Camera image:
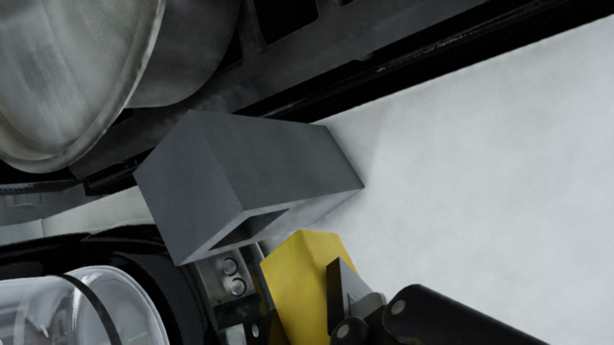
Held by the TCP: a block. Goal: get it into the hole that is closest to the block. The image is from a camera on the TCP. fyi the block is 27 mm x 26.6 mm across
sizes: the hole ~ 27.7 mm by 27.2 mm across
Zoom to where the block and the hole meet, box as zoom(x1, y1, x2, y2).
zoom(150, 115, 380, 345)
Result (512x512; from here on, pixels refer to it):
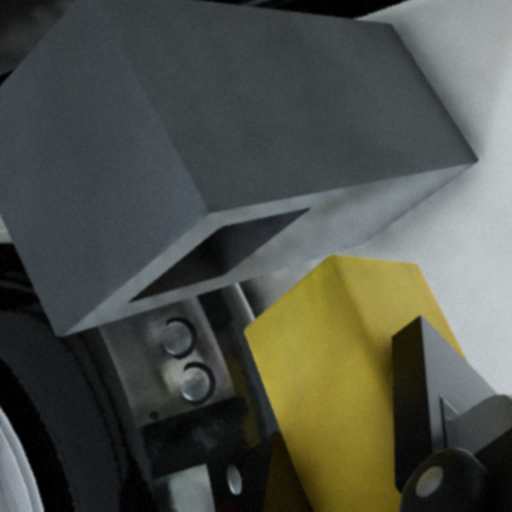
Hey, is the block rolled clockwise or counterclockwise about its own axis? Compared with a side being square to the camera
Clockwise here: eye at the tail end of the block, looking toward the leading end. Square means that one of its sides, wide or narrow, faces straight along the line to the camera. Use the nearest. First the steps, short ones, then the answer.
Across its leading end, its midline runs from (289, 329) to (377, 256)
Square to the camera, that would run from (269, 322) to (392, 265)
So it's rolled about 36° counterclockwise
=> counterclockwise
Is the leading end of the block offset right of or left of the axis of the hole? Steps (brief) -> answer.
Leading end at (331, 294), hole at (222, 253)
Gap along the axis ≈ 15.4 mm
Pushed straight in, it lands at (293, 226)
Its miss has a component of 75.5 px right
Scale that way ≈ 5.21 px/mm
Offset = 75.5 / 5.21 = 14.5 mm
=> right
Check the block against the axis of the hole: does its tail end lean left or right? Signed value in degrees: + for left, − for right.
6
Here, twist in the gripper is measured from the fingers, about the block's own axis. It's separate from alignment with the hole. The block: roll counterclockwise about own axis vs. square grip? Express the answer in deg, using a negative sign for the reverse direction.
12
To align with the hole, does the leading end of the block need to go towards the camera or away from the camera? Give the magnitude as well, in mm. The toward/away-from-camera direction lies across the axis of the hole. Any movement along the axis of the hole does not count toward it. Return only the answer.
towards, 10.8 mm
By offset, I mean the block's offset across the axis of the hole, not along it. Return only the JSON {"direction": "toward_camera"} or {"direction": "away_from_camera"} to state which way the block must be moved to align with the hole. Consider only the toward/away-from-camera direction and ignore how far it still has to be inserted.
{"direction": "toward_camera"}
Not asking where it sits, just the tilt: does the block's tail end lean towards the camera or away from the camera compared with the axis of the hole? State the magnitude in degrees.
towards, 15°
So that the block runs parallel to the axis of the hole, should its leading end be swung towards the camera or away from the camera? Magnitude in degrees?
towards, 15°
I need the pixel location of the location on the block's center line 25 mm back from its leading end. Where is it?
(383, 412)
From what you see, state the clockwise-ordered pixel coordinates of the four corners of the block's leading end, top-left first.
(240, 329), (330, 251), (418, 260), (332, 329)
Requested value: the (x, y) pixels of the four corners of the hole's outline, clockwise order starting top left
(125, 303), (220, 226), (312, 207), (223, 275)
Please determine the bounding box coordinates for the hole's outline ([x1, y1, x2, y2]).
[125, 207, 312, 303]
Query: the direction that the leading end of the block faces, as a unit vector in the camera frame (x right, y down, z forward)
[-0.39, -0.76, 0.52]
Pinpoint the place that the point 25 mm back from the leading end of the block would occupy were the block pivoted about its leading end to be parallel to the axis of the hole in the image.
(396, 409)
